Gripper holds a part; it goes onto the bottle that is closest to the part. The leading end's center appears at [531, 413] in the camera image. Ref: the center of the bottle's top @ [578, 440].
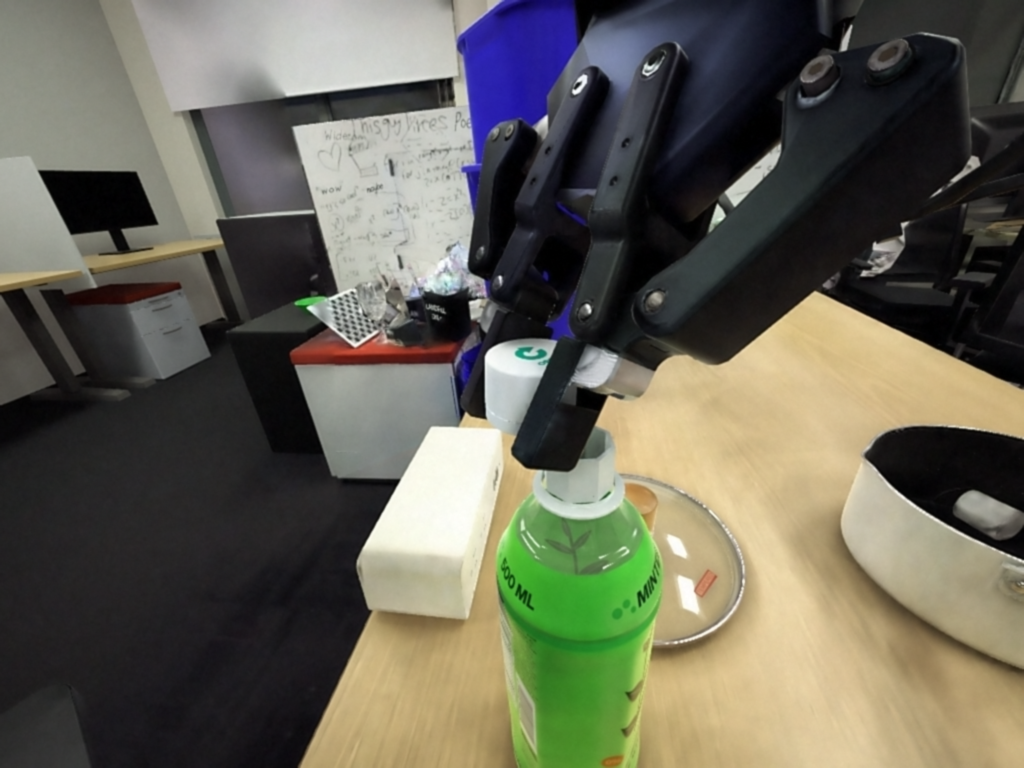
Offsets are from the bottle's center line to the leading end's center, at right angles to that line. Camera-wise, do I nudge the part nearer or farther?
farther
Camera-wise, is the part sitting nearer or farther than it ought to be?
nearer
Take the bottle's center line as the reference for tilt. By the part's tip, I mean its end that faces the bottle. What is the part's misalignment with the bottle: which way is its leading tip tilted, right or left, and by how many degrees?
Left, 3 degrees
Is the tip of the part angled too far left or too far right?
Too far left
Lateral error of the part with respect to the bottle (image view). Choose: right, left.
Left
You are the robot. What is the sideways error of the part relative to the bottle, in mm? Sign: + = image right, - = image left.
-15.3 mm
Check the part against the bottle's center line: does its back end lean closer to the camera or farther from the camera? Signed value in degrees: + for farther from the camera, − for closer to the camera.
0
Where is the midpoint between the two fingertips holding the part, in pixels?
[510, 438]
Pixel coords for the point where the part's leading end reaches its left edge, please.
[486, 411]
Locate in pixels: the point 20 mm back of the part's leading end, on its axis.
[533, 355]
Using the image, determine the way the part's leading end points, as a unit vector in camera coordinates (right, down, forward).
[0.00, 0.90, 0.45]
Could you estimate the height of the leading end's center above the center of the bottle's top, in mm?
12.1 mm
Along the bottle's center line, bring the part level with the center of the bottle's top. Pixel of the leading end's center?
[533, 443]
